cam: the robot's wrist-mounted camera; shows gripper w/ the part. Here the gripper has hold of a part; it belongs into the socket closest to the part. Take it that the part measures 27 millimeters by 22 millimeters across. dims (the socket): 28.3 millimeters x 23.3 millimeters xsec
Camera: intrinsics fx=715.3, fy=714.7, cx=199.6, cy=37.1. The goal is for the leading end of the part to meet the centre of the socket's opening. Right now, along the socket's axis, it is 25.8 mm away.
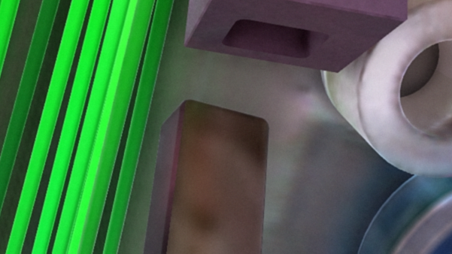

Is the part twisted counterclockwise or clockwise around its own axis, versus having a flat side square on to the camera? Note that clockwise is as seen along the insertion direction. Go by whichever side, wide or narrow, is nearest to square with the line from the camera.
Clockwise

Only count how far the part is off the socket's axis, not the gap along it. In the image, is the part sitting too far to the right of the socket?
No

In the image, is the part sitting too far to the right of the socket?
No

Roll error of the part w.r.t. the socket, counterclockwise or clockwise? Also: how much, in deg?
Clockwise, 8°

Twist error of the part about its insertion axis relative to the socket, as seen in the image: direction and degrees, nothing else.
clockwise 8°

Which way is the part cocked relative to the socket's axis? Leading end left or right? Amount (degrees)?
0°

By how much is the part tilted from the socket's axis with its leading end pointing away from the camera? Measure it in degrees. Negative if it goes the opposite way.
9

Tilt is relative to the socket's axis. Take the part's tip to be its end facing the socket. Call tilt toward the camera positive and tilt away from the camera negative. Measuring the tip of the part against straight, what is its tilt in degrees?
-9°

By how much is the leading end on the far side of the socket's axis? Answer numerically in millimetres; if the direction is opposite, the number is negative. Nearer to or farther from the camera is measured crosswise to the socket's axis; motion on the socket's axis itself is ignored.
1

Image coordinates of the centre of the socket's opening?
(273, 39)

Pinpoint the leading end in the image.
(214, 118)

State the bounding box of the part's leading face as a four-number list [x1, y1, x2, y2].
[161, 94, 271, 140]

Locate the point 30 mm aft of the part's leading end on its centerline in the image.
(204, 220)

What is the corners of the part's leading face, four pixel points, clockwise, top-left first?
(185, 94), (271, 116), (241, 140), (161, 120)

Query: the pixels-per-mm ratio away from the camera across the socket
1.2

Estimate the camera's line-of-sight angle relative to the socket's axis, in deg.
68°

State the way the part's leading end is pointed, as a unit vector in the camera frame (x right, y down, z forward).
[0.10, -0.86, 0.50]

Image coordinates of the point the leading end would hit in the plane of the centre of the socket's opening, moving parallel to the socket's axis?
(222, 36)
